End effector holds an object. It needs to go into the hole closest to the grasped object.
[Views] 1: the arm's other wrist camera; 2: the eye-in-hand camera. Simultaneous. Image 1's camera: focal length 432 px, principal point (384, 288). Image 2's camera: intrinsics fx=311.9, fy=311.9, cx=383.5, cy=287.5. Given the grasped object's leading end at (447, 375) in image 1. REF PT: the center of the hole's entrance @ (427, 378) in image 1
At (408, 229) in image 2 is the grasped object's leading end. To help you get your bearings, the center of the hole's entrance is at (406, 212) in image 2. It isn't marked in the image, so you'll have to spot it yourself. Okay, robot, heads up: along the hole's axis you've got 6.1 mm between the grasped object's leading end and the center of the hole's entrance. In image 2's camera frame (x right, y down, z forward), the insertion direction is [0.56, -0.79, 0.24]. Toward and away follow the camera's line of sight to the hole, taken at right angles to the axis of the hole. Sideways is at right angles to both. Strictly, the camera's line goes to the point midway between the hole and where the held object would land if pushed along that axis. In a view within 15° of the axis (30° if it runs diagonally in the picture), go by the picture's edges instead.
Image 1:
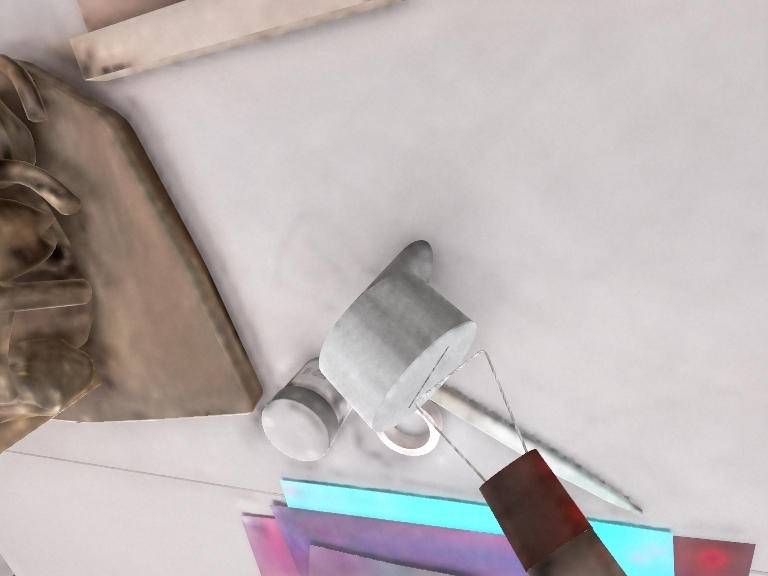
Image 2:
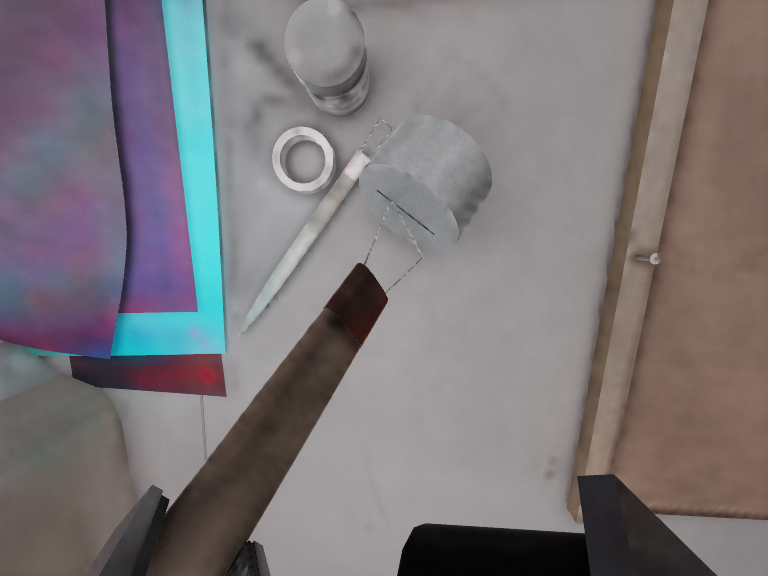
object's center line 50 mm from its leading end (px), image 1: (510, 473)
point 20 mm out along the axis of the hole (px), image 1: (459, 409)
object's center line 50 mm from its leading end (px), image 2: (370, 285)
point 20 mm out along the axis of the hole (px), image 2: (387, 238)
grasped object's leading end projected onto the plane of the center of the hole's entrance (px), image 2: (414, 221)
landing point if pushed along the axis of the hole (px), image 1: (437, 366)

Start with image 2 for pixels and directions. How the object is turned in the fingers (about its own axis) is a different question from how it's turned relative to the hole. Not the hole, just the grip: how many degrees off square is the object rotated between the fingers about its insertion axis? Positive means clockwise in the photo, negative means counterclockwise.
19°

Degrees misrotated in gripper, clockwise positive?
+19°

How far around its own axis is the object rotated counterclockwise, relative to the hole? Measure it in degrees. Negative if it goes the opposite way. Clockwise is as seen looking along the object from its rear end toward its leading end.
-30

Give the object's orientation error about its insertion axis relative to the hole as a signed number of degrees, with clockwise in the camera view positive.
30°

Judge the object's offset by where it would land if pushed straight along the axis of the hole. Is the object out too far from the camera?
Yes

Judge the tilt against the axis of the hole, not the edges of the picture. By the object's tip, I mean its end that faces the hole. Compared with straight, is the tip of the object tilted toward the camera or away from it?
The tip is tilted 23° away from the camera.

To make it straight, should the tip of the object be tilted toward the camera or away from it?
The tip should be tilted 23° toward the camera.
